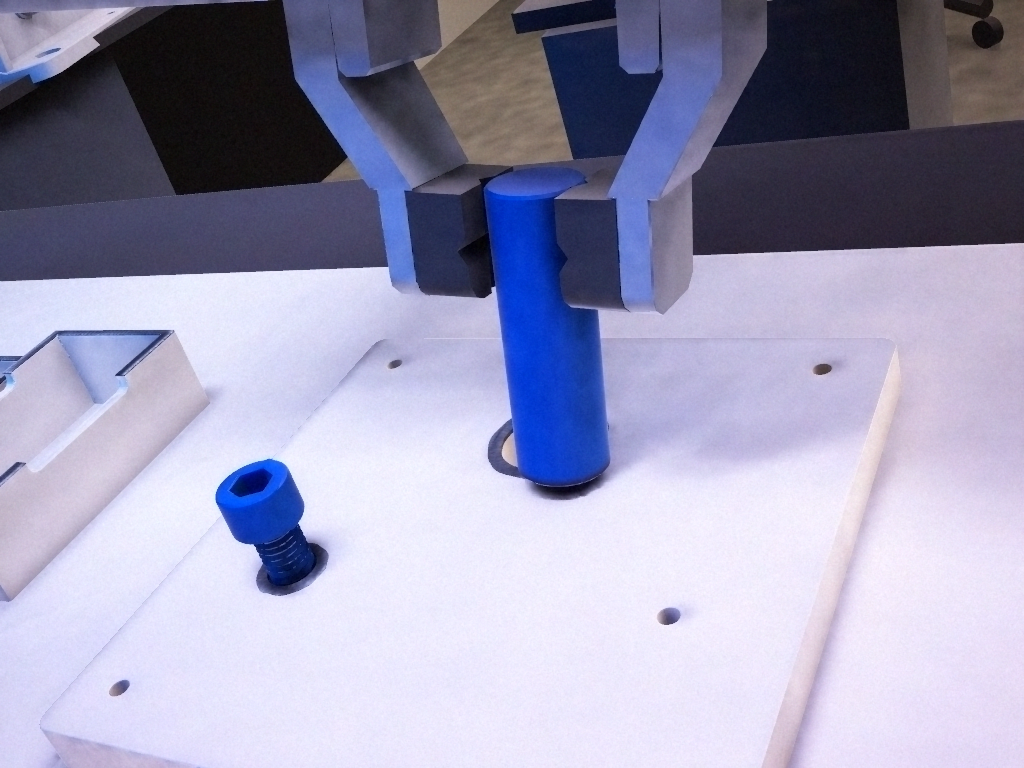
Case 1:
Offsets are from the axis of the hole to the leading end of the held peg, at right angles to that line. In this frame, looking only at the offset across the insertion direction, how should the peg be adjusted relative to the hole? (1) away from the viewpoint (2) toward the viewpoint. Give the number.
1
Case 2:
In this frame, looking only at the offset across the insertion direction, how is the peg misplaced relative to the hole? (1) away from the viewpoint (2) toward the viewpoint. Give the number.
2
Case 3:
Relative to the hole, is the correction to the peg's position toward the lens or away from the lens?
Away from the lens
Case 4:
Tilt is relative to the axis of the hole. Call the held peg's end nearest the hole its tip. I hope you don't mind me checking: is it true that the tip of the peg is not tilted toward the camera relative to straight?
No
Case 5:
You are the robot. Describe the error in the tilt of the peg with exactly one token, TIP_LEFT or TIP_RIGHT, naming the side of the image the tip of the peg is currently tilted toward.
TIP_LEFT
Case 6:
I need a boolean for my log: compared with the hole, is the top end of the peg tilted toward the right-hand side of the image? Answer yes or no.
yes
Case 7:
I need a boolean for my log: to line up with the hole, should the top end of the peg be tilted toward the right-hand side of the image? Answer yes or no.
no
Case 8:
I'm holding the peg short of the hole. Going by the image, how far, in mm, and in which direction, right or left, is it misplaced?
1.5 mm, right
